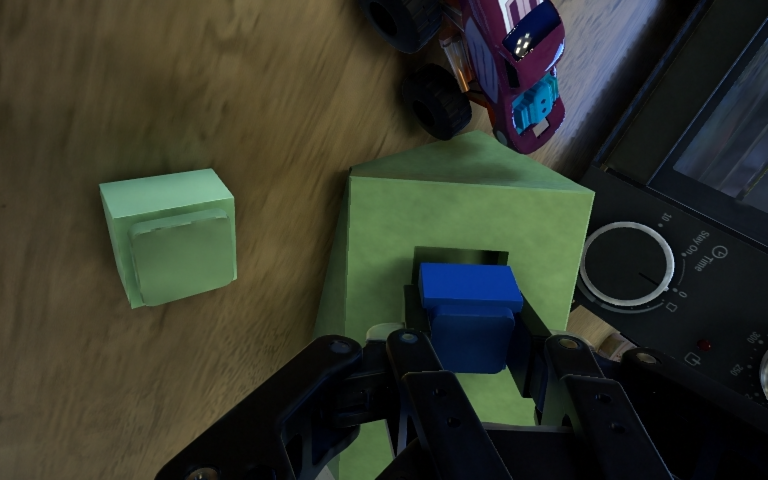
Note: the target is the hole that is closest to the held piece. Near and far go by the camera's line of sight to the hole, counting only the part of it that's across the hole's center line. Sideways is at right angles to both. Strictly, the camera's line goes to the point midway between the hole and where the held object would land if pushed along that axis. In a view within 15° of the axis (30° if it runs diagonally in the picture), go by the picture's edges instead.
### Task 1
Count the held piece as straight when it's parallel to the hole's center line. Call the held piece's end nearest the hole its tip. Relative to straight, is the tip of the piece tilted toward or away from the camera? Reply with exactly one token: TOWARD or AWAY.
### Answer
TOWARD

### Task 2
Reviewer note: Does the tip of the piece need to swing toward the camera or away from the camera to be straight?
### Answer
The tip needs to swing 13.4° away from the camera.

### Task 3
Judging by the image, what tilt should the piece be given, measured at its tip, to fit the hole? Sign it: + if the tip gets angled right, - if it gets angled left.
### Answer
-5.5°

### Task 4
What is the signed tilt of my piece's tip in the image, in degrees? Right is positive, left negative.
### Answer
5.5°

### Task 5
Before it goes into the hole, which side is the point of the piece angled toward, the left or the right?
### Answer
It's angled toward the right.
